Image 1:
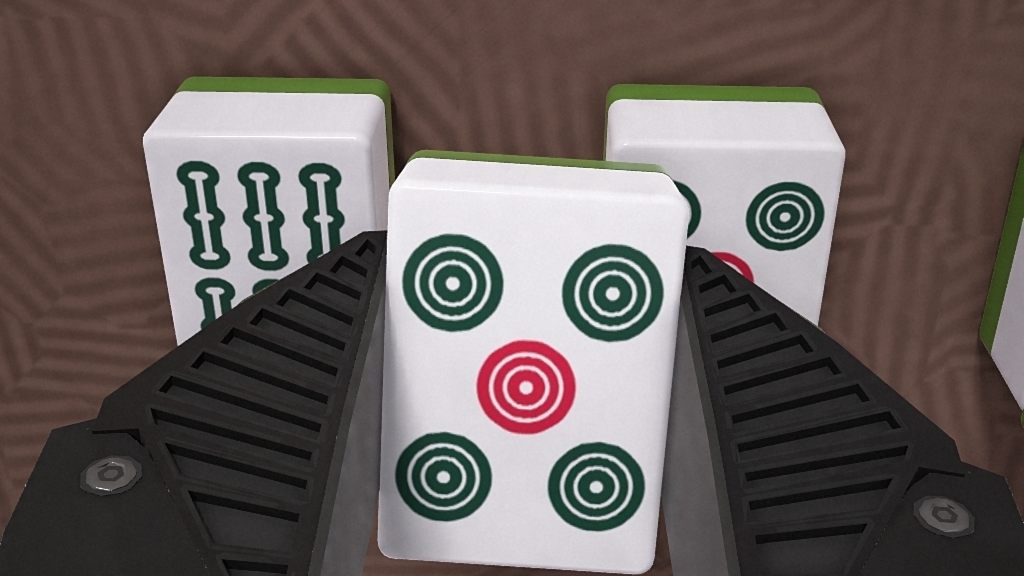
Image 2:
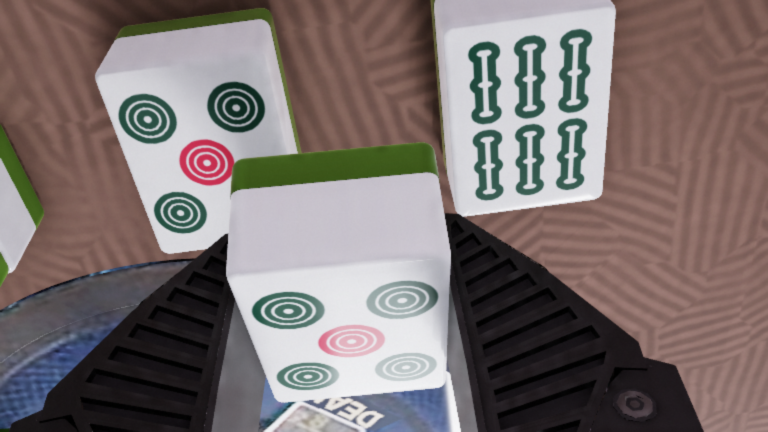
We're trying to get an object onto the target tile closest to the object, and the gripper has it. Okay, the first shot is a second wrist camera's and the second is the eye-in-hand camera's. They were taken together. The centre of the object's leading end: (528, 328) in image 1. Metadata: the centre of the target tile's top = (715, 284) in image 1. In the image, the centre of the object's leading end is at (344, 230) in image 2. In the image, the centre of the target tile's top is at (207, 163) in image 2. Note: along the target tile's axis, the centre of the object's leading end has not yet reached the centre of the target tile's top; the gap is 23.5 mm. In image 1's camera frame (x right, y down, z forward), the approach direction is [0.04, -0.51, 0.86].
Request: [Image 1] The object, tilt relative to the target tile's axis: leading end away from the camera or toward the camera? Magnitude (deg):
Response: 15 degrees away
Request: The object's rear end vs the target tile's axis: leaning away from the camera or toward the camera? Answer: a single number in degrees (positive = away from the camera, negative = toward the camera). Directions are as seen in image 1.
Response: -15
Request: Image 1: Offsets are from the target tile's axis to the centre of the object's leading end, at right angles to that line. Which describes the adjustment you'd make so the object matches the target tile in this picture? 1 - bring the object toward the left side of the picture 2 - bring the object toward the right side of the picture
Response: 2
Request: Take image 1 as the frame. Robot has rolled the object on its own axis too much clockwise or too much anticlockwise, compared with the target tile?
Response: clockwise
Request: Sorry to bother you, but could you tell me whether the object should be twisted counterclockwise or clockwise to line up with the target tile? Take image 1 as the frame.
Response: Counterclockwise
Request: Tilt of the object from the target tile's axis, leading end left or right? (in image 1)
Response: left
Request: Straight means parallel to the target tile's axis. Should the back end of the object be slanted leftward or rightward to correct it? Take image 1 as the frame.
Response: It should be slanted leftward.
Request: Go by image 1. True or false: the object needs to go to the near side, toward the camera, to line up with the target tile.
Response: False
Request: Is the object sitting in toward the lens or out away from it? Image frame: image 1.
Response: in
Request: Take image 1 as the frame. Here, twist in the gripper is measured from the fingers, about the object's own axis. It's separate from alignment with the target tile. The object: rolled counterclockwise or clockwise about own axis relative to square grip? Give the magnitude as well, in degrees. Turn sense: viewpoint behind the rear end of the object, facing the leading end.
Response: 1 degree clockwise
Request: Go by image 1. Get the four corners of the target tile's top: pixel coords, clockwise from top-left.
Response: (612, 140), (850, 144), (806, 411), (598, 406)
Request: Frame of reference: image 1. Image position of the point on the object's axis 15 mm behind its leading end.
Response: (527, 361)
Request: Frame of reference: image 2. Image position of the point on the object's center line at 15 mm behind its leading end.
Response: (348, 294)
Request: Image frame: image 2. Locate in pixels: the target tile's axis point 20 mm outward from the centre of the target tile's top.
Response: (194, 216)
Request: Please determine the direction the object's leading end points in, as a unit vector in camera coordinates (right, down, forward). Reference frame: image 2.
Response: [-0.08, -0.79, 0.61]
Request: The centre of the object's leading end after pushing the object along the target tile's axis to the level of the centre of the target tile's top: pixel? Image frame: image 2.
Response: (343, 167)
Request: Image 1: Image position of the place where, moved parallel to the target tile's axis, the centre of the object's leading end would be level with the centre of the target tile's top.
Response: (532, 249)
